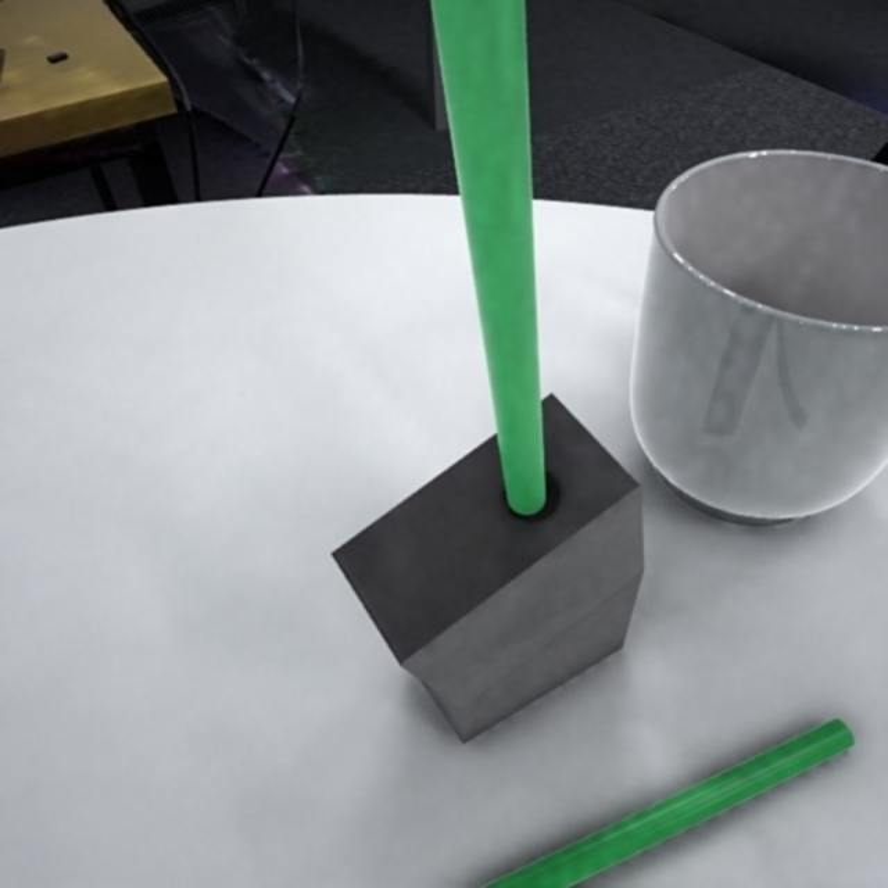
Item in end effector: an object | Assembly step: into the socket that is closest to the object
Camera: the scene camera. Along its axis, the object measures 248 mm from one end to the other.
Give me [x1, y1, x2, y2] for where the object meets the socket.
[470, 420, 620, 570]
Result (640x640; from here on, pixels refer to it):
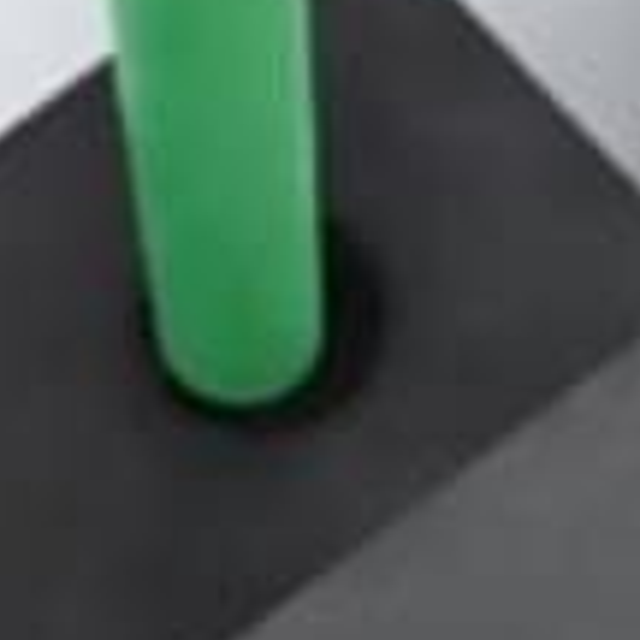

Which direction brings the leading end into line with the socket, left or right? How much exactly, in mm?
Right, 1.2 mm

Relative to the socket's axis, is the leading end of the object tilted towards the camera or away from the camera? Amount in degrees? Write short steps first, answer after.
If it were straight, the object would be seen about 24° from end-on
It's seen about 23° from end-on
Its back end leans 24 - 23 = 1° towards the camera, so its leading end points away from the camera
So: Away, 1 degree

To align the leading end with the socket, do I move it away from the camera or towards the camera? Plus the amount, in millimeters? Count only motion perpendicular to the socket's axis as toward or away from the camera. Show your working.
Leading end at (239, 326), socket at (262, 318)
Gap along the axis ≈ 3.0 mm
Pushed straight in, it lands at (248, 350)
Its miss has a component of 25.6 px towards the camera
Scale that way ≈ 18.97 px/mm
Offset = 25.6 / 18.97 = 1.3 mm
So: Away, 1.3 mm

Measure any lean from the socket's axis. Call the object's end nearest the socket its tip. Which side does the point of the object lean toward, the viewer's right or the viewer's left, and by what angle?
The viewer's left, 6°

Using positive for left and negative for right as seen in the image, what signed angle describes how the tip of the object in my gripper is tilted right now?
6°
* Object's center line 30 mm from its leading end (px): (211, 27)
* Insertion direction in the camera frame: [0.24, 0.45, 0.86]
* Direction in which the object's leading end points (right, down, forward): [0.13, 0.45, 0.88]
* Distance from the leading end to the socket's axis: 1.8 mm
